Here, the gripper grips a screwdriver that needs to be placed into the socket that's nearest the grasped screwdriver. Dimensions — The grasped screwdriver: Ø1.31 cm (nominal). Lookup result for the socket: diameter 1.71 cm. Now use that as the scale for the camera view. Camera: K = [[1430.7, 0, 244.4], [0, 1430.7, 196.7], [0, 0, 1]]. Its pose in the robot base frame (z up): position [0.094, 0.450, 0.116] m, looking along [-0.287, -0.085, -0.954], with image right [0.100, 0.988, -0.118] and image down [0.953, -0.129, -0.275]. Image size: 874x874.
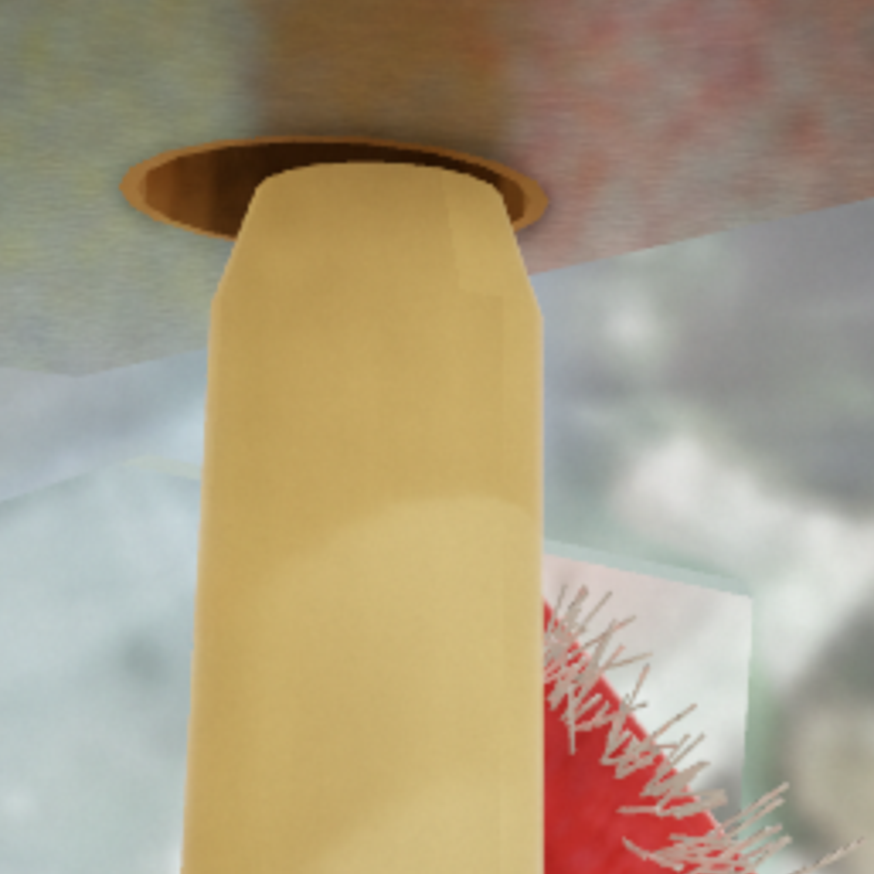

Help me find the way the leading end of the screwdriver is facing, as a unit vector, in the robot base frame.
[-0.99, 0.15, 0.01]

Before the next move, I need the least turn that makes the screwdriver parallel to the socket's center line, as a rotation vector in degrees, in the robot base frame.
[0, -1, 0]

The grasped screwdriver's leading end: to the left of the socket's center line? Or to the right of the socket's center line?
right

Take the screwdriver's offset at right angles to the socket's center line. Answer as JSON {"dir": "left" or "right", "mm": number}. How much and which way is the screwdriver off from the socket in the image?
{"dir": "right", "mm": 1.9}

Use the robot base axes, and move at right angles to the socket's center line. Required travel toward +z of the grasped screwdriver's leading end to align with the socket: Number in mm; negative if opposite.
-4.3

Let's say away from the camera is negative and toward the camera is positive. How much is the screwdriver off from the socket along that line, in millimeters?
+4.4 mm

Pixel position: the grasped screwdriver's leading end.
(378, 197)

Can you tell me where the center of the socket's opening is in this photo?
(332, 202)

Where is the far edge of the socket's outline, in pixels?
(333, 249)

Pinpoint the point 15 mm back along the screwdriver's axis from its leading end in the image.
(368, 574)

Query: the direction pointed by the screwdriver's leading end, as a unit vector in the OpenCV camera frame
[0.05, -0.96, 0.26]

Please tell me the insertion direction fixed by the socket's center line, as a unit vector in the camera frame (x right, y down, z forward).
[0.05, -0.96, 0.27]

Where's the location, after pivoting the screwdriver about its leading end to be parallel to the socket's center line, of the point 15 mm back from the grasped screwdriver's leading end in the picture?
(367, 574)

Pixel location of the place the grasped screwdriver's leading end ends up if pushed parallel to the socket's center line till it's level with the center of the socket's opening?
(378, 175)
